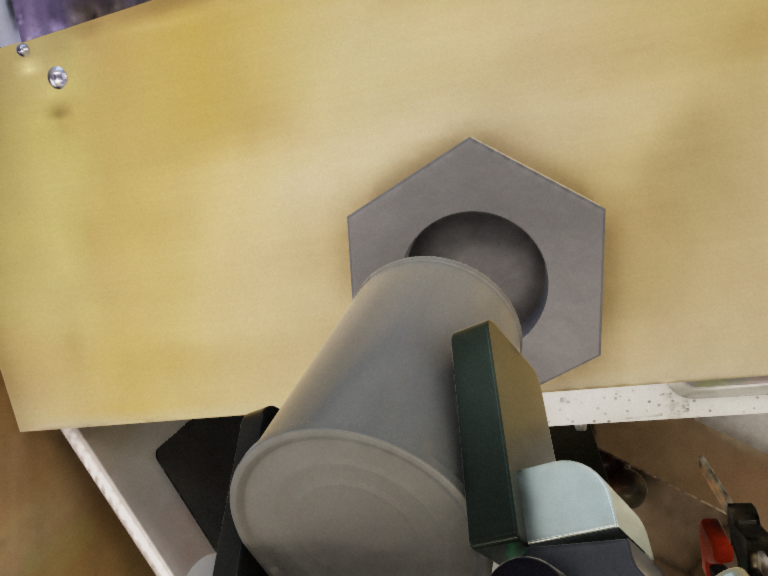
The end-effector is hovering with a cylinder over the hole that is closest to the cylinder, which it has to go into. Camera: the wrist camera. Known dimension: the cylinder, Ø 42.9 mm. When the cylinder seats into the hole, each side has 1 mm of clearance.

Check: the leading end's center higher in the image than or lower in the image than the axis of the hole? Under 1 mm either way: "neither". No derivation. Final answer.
Lower
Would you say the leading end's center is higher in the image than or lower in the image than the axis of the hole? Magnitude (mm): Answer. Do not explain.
Lower, 4 mm
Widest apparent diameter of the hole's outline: 149 px
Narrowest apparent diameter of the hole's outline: 143 px
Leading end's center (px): (432, 336)
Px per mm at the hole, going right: 3.3
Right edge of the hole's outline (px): (548, 288)
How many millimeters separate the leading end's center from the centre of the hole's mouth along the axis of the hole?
Hard to tell from nearly end-on: roughly 31 to 50 mm. A look from the side would help.
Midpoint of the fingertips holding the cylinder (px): (386, 385)
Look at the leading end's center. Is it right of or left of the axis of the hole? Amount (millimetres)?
Left, 7 mm
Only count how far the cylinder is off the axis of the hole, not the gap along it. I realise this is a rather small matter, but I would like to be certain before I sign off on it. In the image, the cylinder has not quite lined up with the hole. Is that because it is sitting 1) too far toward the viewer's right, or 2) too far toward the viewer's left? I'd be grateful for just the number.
2
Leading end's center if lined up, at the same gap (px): (463, 322)
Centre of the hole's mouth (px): (471, 285)
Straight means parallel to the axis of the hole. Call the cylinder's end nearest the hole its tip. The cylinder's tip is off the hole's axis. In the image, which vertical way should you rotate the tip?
Down
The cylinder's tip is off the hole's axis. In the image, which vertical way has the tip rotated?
Up
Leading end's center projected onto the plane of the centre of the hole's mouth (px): (447, 296)
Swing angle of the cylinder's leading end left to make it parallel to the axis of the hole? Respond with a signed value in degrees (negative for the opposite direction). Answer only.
4.8
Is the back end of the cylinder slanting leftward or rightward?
It slants leftward.
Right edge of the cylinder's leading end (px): (522, 346)
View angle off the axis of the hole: 13.5°
